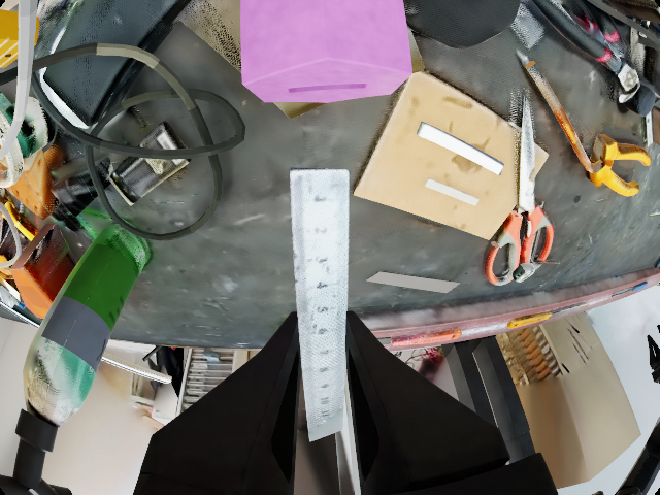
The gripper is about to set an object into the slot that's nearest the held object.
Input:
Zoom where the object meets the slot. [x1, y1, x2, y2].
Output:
[150, 0, 490, 340]
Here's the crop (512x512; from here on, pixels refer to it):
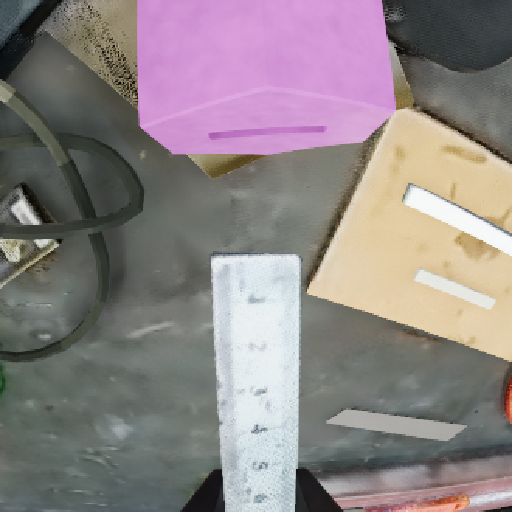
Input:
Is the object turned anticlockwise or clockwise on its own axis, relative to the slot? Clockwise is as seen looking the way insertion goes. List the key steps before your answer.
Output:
Across its leading end, its midline runs from (212, 252) to (300, 250)
Matched to the slot, that would run from (212, 251) to (302, 250)
So it's rolled about 16° clockwise
So: clockwise
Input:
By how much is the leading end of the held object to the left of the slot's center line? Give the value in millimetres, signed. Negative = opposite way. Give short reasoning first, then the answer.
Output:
Leading end at (257, 250), slot at (268, 131)
Gap along the axis ≈ 25.6 mm
Pushed straight in, it lands at (248, 132)
Its miss has a component of 19.3 px to the left
Scale that way ≈ 4.81 px/mm
Offset = 19.3 / 4.81 = 4.0 mm
So: 4.0
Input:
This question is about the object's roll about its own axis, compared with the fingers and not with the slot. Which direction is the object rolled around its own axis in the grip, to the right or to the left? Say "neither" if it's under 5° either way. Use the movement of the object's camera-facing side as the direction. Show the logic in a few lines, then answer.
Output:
Across its leading end, its midline runs from (212, 252) to (300, 250)
Square in the fingers, that would run from (211, 251) to (302, 250)
So it's rolled about 14° to the right
So: right
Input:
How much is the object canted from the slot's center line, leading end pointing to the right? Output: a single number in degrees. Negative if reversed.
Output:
4
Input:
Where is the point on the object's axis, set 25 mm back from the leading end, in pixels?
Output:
(258, 364)
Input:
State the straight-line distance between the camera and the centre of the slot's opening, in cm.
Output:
9.3 cm
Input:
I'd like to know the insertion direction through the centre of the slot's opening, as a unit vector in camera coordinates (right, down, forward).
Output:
[-0.07, -0.95, -0.31]
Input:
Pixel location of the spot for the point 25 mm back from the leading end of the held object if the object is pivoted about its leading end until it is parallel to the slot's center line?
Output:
(265, 364)
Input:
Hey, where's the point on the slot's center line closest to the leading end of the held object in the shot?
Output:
(276, 249)
